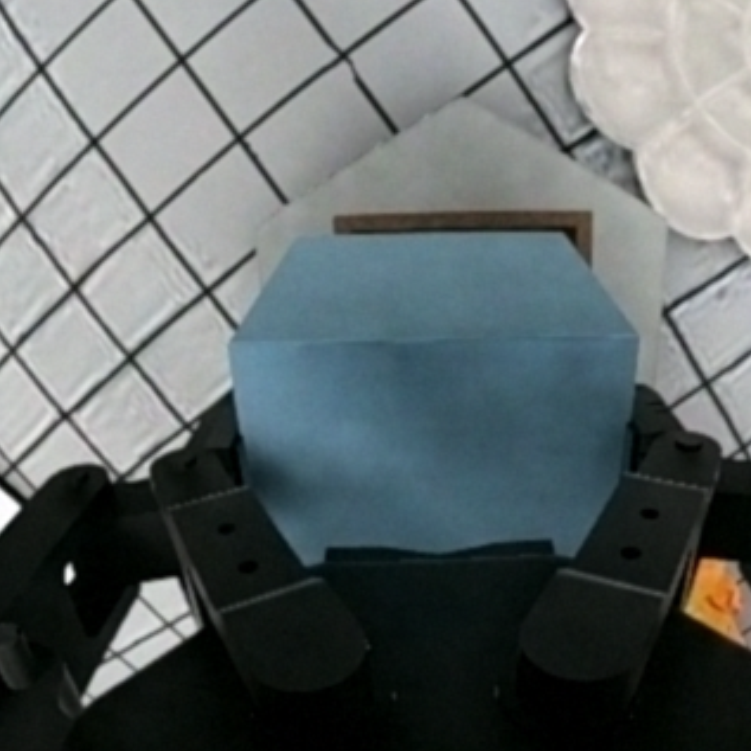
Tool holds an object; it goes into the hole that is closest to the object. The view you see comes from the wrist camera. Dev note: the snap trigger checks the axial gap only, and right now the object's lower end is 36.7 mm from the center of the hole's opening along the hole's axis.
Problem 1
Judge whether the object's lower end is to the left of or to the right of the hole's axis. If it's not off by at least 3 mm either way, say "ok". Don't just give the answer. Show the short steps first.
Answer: Leading end at (431, 354), hole at (465, 336)
Gap along the axis ≈ 36.7 mm
Pushed straight in, it lands at (431, 316)
Its miss has a component of 32.1 px left
Scale that way ≈ 3.0 px/mm
Offset = 32.1 / 3.0 = 10.7 mm
=> Left
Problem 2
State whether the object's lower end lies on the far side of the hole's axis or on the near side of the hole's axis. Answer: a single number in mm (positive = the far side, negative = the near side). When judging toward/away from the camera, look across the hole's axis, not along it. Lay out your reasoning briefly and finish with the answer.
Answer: Leading end at (431, 354), hole at (465, 336)
Gap along the axis ≈ 36.7 mm
Pushed straight in, it lands at (431, 316)
Its miss has a component of 23.0 px to the near side
Scale that way ≈ 2.85 px/mm
Offset = 23.0 / 2.85 = 8.1 mm
=> -8.1
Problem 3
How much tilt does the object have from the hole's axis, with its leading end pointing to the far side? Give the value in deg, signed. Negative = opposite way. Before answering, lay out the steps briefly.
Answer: Leading end at (431, 354)
50 mm back along its center line: (435, 451)
If it were straight, that would be at (433, 436)
The difference has a component of 15.2 px to the far side
At about 4.09 px/mm, that's 15.2 / 4.09 = 3.7 mm
Its tail end leans asin(3.7 / 50) = 4° that way, so its leading end points to the near side
=> -4
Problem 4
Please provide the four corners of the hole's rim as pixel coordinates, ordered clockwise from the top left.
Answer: (348, 230), (577, 225), (569, 430), (361, 436)
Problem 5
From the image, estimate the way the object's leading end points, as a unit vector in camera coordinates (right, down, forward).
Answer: [-0.03, -0.40, 0.91]
